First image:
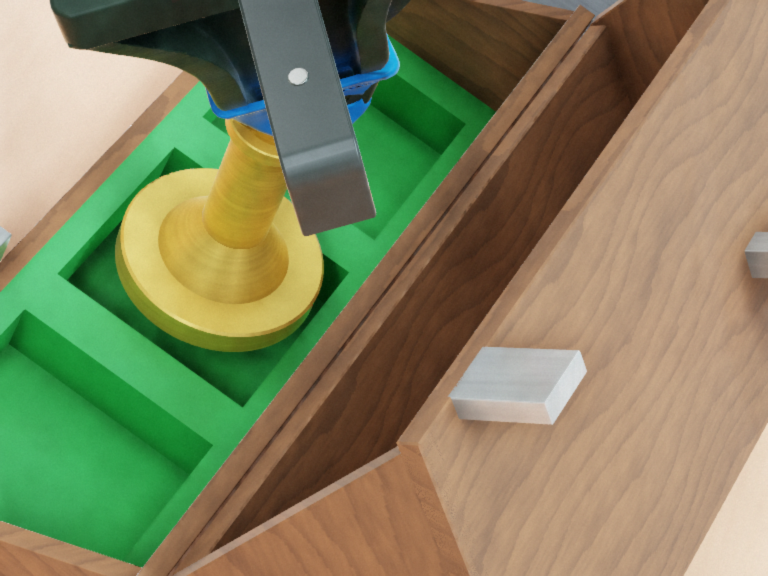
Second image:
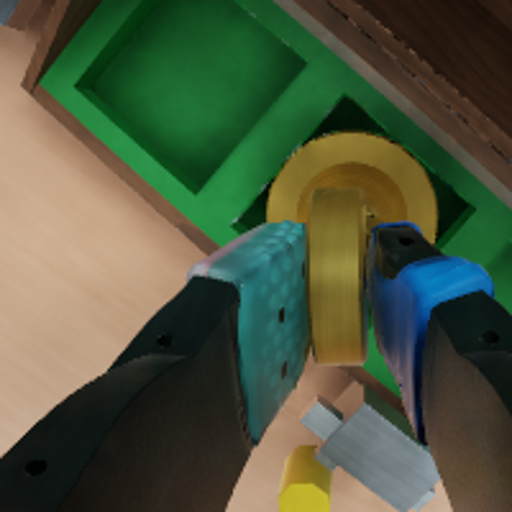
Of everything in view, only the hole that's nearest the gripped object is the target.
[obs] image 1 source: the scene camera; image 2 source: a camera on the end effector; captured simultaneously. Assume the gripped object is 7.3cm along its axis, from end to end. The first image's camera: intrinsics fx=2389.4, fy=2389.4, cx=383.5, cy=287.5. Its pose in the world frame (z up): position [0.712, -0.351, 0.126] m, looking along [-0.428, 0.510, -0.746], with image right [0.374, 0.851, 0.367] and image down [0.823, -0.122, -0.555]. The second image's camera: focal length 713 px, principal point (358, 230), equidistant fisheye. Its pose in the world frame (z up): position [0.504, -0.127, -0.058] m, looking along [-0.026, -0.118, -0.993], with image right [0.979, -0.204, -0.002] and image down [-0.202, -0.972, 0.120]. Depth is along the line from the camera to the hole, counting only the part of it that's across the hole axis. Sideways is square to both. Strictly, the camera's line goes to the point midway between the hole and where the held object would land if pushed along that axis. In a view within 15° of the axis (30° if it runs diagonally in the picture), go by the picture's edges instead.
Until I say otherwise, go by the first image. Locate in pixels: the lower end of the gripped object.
(216, 267)

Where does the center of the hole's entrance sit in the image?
(207, 273)

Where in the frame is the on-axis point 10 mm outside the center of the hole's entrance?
(223, 243)

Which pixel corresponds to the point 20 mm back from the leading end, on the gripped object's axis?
(242, 204)

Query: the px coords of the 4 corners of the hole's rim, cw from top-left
(174, 145), (350, 272), (243, 409), (55, 273)

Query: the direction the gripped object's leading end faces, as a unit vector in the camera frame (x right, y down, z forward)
[-0.29, 0.58, 0.76]

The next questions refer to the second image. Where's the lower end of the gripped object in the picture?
(352, 213)

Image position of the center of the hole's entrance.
(352, 217)

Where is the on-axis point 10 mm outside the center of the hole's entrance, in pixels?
(352, 221)

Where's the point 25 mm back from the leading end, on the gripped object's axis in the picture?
(348, 233)

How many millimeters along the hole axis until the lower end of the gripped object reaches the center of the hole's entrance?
2 mm

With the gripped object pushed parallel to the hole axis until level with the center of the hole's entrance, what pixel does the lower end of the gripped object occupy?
(352, 212)

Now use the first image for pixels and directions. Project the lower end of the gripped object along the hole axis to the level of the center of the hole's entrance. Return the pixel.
(213, 273)

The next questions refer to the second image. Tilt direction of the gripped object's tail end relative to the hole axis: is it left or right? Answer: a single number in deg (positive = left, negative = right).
1

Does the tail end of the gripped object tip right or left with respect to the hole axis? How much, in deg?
1° left

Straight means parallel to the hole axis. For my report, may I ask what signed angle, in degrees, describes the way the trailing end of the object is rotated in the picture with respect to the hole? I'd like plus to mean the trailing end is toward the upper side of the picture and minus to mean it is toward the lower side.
-4°

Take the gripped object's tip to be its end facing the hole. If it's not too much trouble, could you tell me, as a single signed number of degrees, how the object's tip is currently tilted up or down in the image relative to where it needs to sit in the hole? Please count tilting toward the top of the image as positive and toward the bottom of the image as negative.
+4°

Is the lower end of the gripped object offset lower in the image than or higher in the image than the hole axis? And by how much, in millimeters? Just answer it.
1 mm higher

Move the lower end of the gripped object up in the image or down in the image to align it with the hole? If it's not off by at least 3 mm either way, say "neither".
neither

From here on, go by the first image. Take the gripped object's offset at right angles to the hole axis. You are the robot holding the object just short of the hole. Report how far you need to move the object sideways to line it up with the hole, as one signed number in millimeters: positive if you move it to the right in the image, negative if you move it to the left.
-1 mm

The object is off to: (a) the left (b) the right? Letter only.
b
